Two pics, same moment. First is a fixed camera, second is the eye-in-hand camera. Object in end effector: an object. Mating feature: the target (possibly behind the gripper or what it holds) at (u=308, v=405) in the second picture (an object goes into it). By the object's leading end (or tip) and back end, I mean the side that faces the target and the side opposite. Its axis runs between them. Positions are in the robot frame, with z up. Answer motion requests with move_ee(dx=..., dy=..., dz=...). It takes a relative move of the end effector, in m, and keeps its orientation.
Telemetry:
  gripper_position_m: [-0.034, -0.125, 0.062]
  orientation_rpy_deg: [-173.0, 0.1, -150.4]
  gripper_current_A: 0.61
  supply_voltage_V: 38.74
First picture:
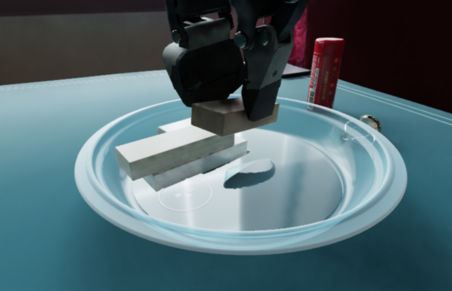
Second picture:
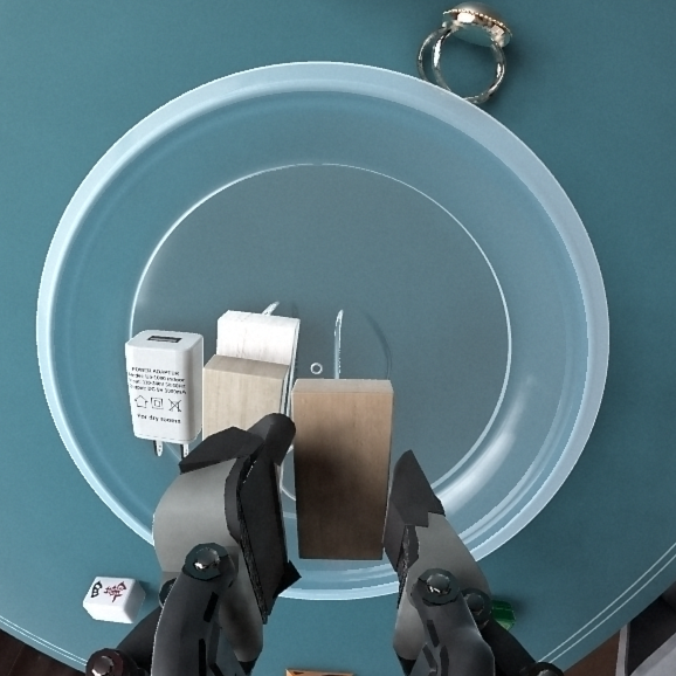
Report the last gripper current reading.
0.61 A
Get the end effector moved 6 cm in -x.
move_ee(dx=-0.060, dy=0.000, dz=0.000)
